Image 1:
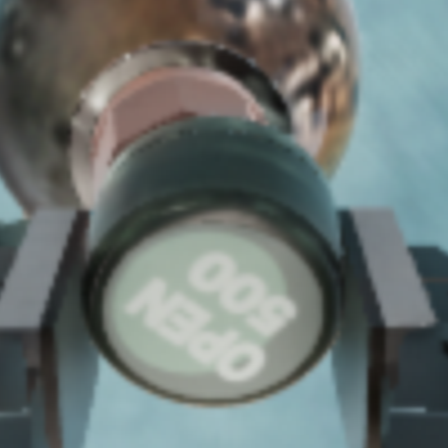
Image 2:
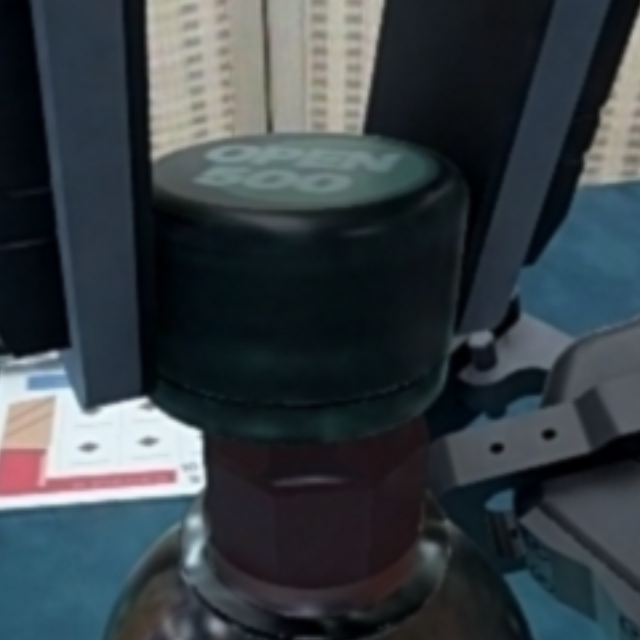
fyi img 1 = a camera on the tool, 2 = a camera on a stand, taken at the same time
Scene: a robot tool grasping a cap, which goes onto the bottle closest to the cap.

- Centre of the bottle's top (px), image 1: (192, 201)
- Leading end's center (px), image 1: (215, 221)
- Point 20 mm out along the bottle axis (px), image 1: (207, 270)
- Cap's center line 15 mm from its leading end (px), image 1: (214, 293)
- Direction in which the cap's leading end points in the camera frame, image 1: [0.00, -0.48, 0.88]
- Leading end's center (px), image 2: (289, 369)
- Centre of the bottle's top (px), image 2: (310, 417)
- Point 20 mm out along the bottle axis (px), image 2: (308, 240)
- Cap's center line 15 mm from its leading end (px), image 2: (292, 214)
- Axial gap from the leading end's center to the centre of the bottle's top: 7 mm
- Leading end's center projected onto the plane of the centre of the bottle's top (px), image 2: (291, 424)
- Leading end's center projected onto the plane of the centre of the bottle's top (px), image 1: (209, 199)
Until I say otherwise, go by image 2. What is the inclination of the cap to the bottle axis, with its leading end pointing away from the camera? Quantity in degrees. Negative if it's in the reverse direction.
-10
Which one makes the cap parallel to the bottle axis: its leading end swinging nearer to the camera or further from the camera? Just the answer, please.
Further
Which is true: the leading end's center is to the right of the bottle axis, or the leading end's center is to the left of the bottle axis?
Left
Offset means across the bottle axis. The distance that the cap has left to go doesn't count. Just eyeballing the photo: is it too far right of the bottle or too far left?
It's too far left.
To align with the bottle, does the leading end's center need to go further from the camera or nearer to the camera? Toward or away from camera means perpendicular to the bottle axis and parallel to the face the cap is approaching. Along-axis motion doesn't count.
Further
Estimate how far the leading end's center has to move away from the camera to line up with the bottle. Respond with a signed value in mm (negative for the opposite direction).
1
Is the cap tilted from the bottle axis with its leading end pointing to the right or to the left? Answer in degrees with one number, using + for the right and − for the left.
-2
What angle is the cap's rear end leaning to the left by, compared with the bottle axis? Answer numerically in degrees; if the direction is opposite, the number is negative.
-2
